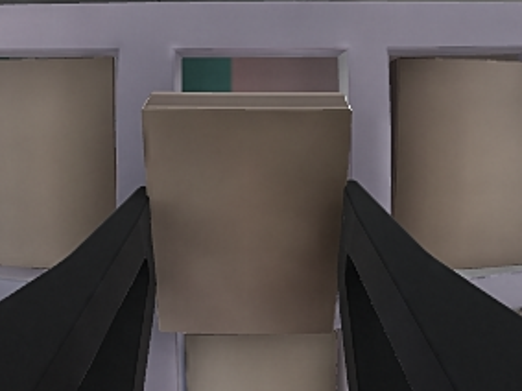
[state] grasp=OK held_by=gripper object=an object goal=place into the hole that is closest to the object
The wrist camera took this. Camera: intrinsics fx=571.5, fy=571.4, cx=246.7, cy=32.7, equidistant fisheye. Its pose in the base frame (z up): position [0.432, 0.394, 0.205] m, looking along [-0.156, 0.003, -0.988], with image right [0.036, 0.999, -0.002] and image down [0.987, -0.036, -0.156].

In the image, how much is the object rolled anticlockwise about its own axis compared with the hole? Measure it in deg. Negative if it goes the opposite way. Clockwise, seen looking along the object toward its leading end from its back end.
-1
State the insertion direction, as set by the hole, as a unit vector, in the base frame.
[0.00, 0.00, -1.00]
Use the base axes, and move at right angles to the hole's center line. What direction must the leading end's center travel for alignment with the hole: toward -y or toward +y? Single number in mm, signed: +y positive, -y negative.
4
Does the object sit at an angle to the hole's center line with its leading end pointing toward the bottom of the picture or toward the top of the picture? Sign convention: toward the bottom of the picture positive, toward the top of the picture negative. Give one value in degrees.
-21
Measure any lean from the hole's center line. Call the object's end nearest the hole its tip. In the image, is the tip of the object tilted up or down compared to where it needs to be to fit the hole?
up
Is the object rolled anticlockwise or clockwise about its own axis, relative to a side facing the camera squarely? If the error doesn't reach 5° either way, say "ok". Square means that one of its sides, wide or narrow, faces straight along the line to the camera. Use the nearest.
ok
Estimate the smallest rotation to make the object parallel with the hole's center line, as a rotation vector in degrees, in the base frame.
[-1, -21, 0]
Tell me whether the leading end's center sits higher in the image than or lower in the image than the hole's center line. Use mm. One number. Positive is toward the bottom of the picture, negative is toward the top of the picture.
7
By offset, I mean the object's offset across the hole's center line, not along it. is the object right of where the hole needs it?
no
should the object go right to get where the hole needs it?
yes
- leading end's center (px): (246, 211)
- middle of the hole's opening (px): (262, 173)
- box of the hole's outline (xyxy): [173, 48, 349, 292]
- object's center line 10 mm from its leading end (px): (246, 236)
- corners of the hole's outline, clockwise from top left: (173, 49), (348, 48), (349, 290), (175, 292)
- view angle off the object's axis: 30°
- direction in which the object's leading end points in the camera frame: [0.01, -0.21, 0.98]
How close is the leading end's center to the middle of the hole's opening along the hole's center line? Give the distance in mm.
Hard to tell from nearly end-on: roughly 2 to 16 mm. A side view would help.
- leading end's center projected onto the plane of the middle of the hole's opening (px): (247, 203)
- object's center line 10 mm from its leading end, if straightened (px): (246, 219)
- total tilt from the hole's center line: 21°
